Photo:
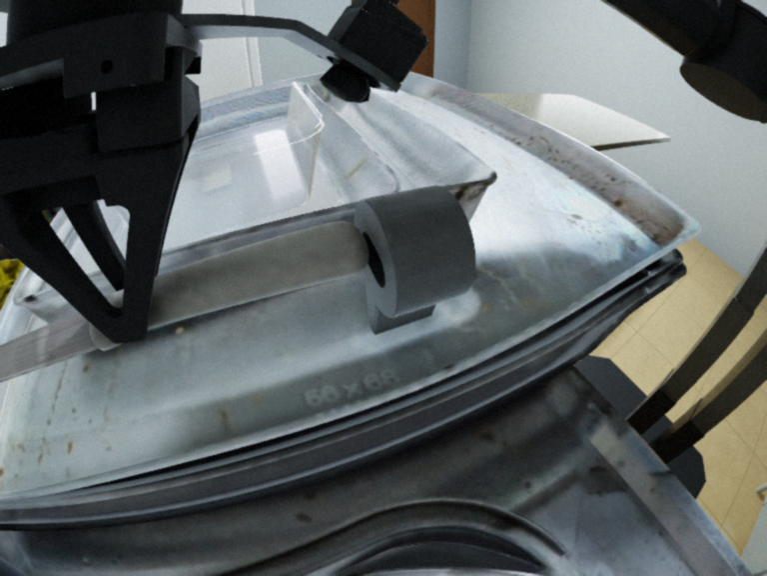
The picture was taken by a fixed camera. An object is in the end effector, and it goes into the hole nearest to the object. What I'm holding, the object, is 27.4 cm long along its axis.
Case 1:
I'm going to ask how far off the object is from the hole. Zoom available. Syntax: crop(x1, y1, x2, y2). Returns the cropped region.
crop(170, 70, 440, 340)
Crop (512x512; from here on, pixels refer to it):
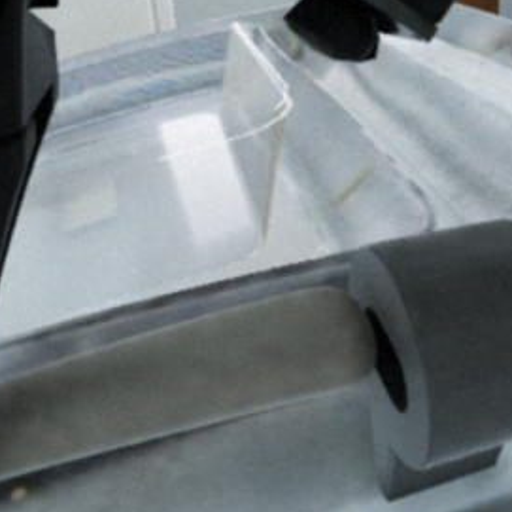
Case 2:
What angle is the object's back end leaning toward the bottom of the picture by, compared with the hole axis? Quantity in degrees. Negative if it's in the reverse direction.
1
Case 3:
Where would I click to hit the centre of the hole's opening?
[384, 359]
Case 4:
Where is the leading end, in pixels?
[367, 328]
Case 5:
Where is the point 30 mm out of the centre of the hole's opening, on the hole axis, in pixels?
[249, 394]
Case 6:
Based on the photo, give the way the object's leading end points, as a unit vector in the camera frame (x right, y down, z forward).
[0.92, -0.28, 0.26]
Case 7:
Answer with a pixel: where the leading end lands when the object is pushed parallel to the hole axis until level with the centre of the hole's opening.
[376, 326]
